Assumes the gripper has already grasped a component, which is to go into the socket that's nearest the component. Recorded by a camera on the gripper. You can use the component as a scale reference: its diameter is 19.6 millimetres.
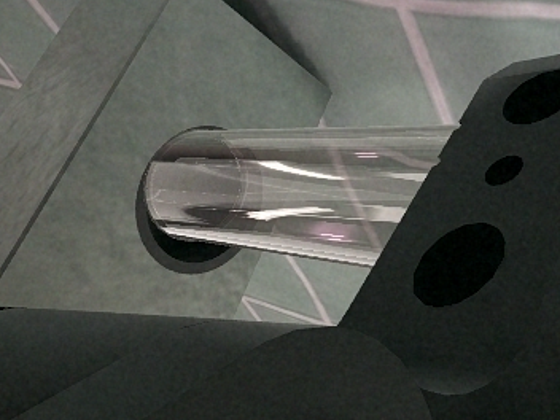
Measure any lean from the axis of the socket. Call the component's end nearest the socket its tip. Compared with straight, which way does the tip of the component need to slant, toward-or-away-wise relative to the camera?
Toward the camera
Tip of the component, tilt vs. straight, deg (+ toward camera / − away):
-7°
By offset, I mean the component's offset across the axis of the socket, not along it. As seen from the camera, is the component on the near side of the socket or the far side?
near
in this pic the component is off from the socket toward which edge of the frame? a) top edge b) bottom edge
a
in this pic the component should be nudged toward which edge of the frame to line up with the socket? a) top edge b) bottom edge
b
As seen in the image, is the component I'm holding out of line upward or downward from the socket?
upward
